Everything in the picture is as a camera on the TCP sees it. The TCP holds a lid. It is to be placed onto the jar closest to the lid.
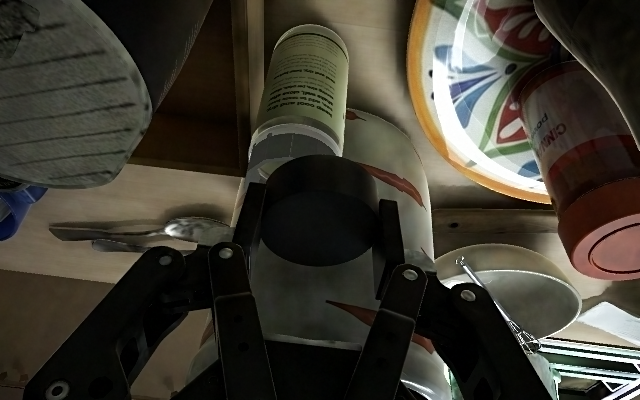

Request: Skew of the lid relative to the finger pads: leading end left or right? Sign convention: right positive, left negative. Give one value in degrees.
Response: -2
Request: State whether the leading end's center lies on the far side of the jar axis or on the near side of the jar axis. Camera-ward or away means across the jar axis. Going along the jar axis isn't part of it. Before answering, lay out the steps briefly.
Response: Leading end at (320, 197), jar at (291, 190)
Gap along the axis ≈ 11.4 mm
Pushed straight on, it lands at (322, 177)
Its miss has a component of 17.2 px to the near side
Scale that way ≈ 1.46 px/mm
Offset = 17.2 / 1.46 = 11.8 mm
=> near side
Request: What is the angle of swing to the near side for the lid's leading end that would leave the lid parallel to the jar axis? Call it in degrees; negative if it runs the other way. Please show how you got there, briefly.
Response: If it were straight, the lid would be seen about 50° from end-on
It's seen about 46° from end-on
Its rear end leans 50 - 46 = 4° to the near side, so its leading end points to the far side
=> 4
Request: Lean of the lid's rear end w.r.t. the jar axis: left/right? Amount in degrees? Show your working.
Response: Leading end at (320, 197)
20 mm back along its center line: (319, 232)
If it were straight, that would be at (316, 234)
The difference has a component of 2.3 px right
At about 2.48 px/mm, that's 2.3 / 2.48 = 0.9 mm
Its rear end leans asin(0.9 / 20) = 3° that way, so its leading end points left
=> right, 3 degrees
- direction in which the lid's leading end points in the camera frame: [0.03, -0.73, 0.68]
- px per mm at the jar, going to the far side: 1.4
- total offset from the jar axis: 17.9 mm
